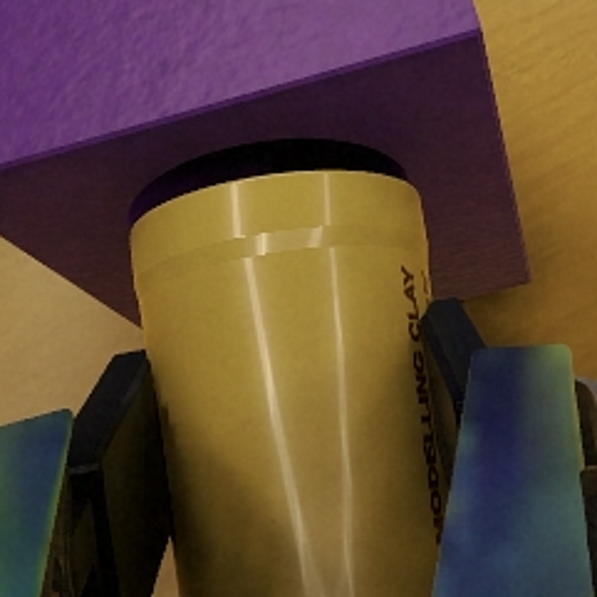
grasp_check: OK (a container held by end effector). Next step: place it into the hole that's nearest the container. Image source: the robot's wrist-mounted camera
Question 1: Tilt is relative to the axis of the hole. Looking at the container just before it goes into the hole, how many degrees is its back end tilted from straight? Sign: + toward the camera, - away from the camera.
-8°

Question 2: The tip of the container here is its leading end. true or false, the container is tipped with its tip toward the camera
true

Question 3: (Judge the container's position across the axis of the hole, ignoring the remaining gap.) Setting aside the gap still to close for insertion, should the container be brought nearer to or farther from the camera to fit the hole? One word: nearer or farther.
farther
